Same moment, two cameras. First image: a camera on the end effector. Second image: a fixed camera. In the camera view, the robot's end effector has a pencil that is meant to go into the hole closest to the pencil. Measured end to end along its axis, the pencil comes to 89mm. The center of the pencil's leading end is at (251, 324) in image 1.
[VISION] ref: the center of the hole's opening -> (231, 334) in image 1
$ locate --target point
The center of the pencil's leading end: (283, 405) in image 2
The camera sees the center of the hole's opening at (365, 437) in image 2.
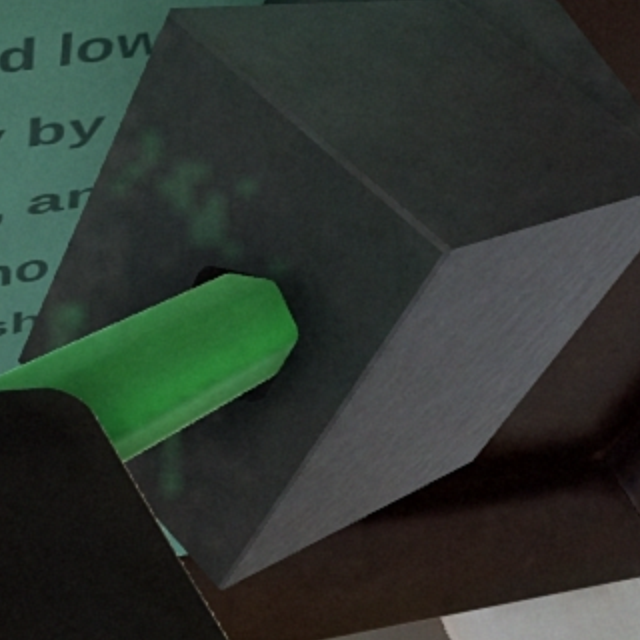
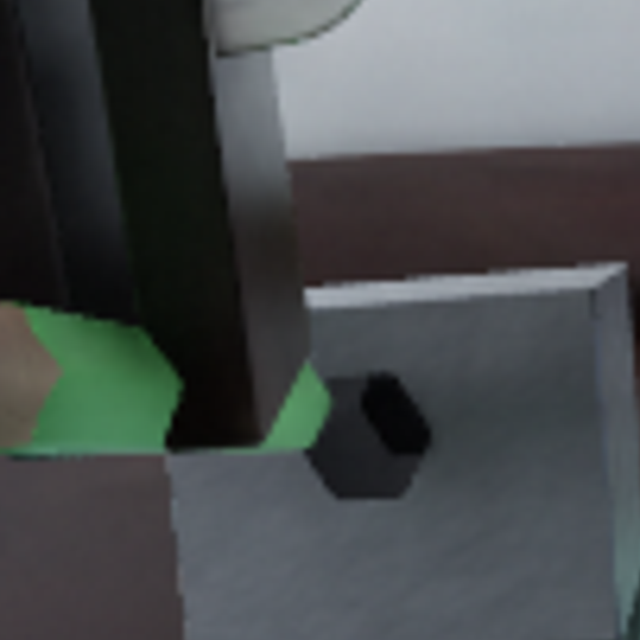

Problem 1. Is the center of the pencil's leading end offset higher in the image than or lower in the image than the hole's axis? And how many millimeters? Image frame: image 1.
0.3 mm higher

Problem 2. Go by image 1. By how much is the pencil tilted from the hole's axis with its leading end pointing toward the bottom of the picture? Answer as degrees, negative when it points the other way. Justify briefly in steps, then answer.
Leading end at (251, 324)
10 mm back along its center line: (177, 361)
If it were straight, that would be at (166, 349)
The difference has a component of 14.7 px toward the bottom of the picture
At about 13.56 px/mm, that's 14.7 / 13.56 = 1.1 mm
Its rear end leans asin(1.1 / 10) = 6° that way, so its leading end points toward the top of the picture
So: -6

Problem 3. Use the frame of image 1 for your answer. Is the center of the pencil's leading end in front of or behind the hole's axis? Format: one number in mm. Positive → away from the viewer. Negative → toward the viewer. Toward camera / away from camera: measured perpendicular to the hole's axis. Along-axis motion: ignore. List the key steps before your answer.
Image 1: leading end at (251, 324), hole at (231, 334)
Image 2: leading end at (283, 405), hole at (365, 437)
Let g be the gap along the axis, d the offset away from image 1's camera, and s the offset downward in image 1
s ≈ -0.3 mm
In image 1 it looks -1.7 mm out along the axis: 0.66 g + 0.75 d = -1.7
In image 2 it looks -6.5 mm across the axis (down is positive): 0.91 d - 0.41 s = -6.5
Solving: g = 5.7 mm, d = -7.3 mm
So: -7.3

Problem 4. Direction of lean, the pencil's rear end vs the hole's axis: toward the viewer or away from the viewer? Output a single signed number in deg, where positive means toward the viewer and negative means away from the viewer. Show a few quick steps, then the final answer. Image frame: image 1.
If it were straight, the pencil would be seen about 41° from end-on
It's seen about 37° from end-on
Its rear end leans 41 - 37 = 4° toward the viewer, so its leading end points away from the viewer
So: 4
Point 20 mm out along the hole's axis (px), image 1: (62, 385)
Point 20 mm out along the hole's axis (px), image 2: (322, 467)
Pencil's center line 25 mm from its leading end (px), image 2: (214, 398)
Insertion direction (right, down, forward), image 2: [0.16, -0.23, 0.96]
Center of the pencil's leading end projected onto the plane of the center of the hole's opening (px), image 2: (296, 399)
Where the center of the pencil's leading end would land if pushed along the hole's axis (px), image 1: (293, 311)

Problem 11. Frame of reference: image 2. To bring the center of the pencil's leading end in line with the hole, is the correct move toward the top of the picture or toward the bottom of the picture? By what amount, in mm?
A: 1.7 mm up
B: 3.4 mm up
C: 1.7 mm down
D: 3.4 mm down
D

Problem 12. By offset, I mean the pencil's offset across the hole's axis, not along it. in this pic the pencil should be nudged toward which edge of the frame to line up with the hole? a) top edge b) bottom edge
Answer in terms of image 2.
b
